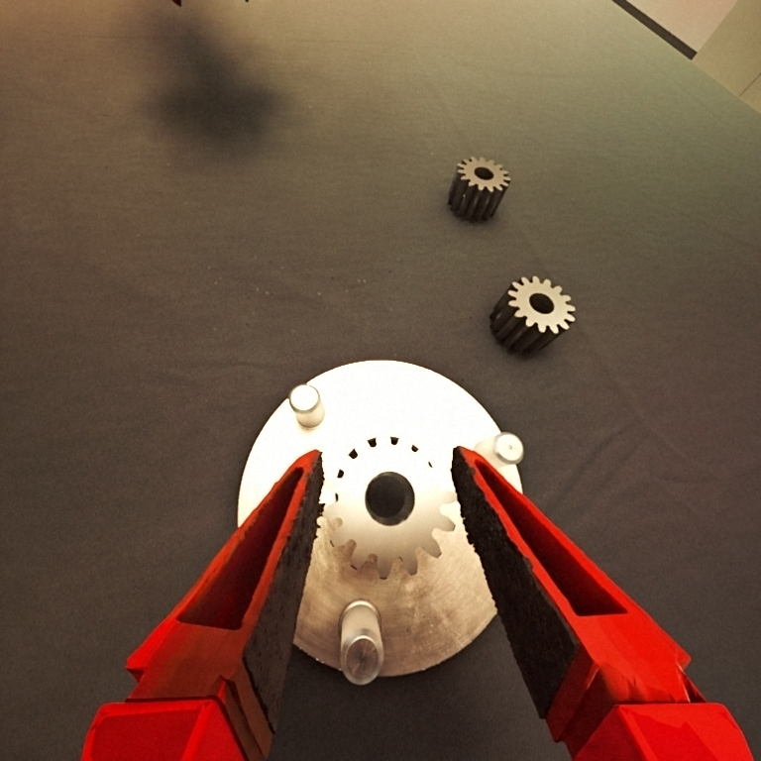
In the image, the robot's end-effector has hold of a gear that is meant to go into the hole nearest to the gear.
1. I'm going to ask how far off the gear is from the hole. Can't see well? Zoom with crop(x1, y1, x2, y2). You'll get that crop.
crop(270, 400, 490, 620)
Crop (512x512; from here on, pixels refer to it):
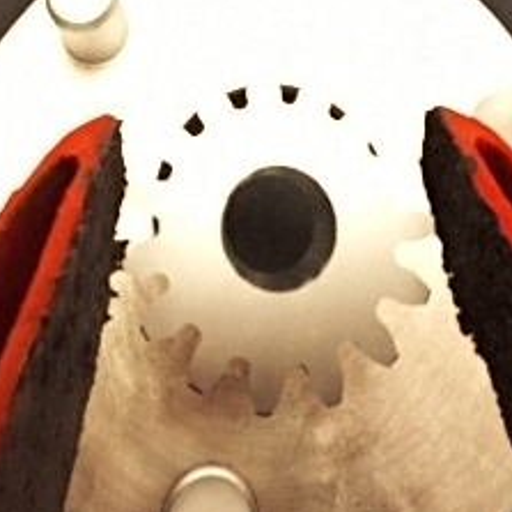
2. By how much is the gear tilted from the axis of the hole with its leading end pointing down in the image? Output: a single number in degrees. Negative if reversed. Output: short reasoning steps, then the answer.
Leading end at [269, 223]
20 mm back along its center line: [276, 225]
If it were straight, that would be at [285, 222]
The difference has a component of 3.0 px down in the image
At about 7.74 px/mm, that's 3.0 / 7.74 = 0.4 mm
Its back end leans asin(0.4 / 20) = 1° that way, so its leading end points up in the image
Answer: -1
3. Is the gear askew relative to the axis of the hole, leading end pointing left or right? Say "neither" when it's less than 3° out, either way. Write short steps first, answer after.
Leading end at [269, 223]
20 mm back along its center line: [276, 225]
If it were straight, that would be at [285, 222]
The difference has a component of 9.4 px left
At about 7.05 px/mm, that's 9.4 / 7.05 = 1.3 mm
Its back end leans asin(1.3 / 20) = 4° that way, so its leading end points right
Answer: right
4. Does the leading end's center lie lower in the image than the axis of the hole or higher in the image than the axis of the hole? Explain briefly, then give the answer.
Leading end at [269, 223], hole at [273, 203]
Gap along the axis ≈ 26.3 mm
Pushed straight in, it lands at [254, 223]
Its miss has a component of 20.1 px down in the image
Scale that way ≈ 5.2 px/mm
Offset = 20.1 / 5.2 = 3.9 mm
Answer: lower
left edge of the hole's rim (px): [151, 203]
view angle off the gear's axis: 3°
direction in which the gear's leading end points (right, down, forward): [-0.03, 0.37, 0.93]
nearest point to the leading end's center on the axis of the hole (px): [292, 198]
